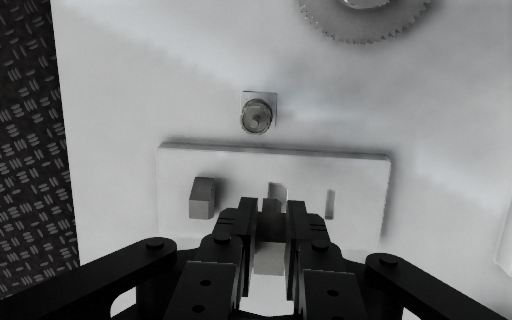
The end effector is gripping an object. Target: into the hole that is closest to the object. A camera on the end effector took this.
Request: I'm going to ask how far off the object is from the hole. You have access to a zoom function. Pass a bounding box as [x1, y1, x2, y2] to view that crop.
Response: [230, 120, 370, 260]
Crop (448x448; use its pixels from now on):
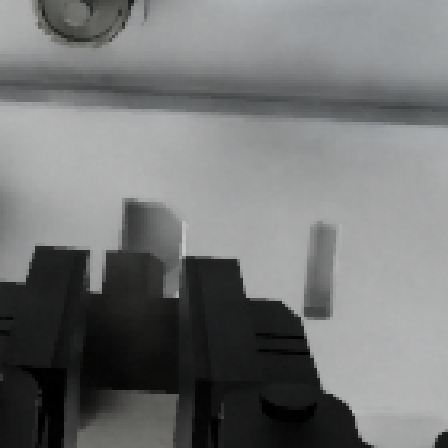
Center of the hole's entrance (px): (151, 256)
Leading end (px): (133, 294)
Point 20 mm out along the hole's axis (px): (149, 312)
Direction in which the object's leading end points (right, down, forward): [0.07, -0.63, 0.78]
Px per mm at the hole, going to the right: 6.3
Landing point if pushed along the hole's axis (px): (138, 224)
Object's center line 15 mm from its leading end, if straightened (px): (130, 344)

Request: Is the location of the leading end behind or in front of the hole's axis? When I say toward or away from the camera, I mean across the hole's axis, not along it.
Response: In front

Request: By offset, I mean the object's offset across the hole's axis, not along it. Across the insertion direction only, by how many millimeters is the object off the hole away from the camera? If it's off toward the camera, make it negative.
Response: -5 mm

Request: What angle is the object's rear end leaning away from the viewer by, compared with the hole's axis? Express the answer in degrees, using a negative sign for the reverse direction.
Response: 21

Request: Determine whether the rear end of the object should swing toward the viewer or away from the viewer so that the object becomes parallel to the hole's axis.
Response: Toward
